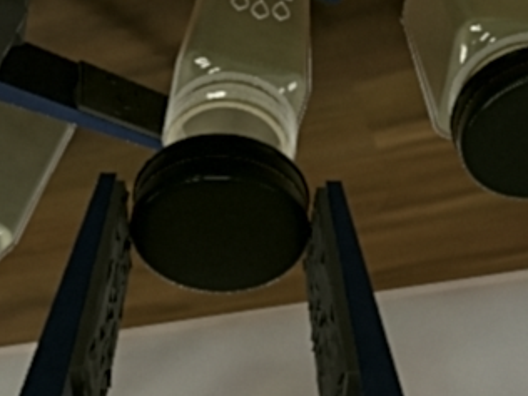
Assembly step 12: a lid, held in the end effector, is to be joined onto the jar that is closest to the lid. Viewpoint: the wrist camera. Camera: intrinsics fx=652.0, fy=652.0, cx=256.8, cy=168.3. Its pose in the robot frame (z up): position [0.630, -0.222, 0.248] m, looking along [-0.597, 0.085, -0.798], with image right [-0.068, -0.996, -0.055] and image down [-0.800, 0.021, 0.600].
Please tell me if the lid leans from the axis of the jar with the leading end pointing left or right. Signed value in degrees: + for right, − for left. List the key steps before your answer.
Leading end at (221, 199)
10 mm back along its center line: (220, 231)
If it were straight, that would be at (217, 228)
The difference has a component of 3.3 px right
At about 4.48 px/mm, that's 3.3 / 4.48 = 0.7 mm
Its back end leans asin(0.7 / 10) = 4° that way, so its leading end points left
Answer: -4

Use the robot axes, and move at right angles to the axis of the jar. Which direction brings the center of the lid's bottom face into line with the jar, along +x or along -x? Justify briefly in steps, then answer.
Move right ≈ -0.2 mm, along [-0.22, -0.98, 0.00]
Move to the far side ≈ 9.1 mm, along [-0.98, 0.22, 0.00]
x: -0.2 × -0.22 + 9.1 × -0.98 = -8.9 mm
Answer: -x

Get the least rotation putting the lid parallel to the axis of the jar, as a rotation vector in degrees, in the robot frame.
[-3, 5, 0]

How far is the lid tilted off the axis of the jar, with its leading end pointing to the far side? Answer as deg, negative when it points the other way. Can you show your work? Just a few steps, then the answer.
If it were straight, the lid would be seen about 40° from end-on
It's seen about 45° from end-on
Its back end leans 45 - 40 = 5° to the far side, so its leading end points to the near side
Answer: -5

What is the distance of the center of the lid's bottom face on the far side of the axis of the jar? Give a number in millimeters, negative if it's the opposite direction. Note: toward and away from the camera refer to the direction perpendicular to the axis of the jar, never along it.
-9.1

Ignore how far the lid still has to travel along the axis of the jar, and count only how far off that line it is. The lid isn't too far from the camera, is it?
No, it isn't.

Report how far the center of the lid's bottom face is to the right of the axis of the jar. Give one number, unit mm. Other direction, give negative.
0.2

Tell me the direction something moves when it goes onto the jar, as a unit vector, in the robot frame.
[0.00, 0.00, -1.00]

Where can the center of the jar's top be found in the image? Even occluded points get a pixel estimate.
(227, 155)

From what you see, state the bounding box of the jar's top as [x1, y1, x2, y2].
[164, 101, 291, 204]

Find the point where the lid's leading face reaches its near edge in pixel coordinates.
(232, 132)

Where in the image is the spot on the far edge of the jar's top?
(220, 204)

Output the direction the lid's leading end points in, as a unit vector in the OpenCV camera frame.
[0.00, -0.67, 0.74]

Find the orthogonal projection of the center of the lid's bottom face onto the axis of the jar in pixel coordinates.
(216, 227)

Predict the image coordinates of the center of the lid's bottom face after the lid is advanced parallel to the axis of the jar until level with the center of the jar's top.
(232, 129)
